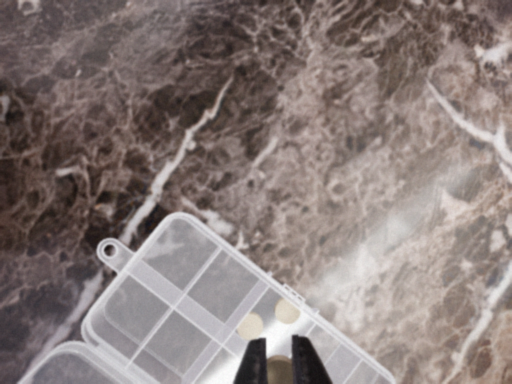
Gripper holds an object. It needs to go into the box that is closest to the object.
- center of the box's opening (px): [269, 333]
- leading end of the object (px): [279, 370]
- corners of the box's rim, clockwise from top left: [269, 286], [315, 322], [269, 381], [223, 345]
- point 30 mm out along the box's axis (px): [279, 379]
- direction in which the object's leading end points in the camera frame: [0.05, -0.04, 1.00]
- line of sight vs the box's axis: 25.7°
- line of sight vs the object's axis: 32.9°
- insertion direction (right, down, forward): [-0.06, 0.00, 1.00]
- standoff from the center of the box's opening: 25 mm
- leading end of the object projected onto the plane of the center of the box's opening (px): [270, 333]
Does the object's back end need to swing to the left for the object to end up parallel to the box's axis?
no
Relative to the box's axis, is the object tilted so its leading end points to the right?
yes
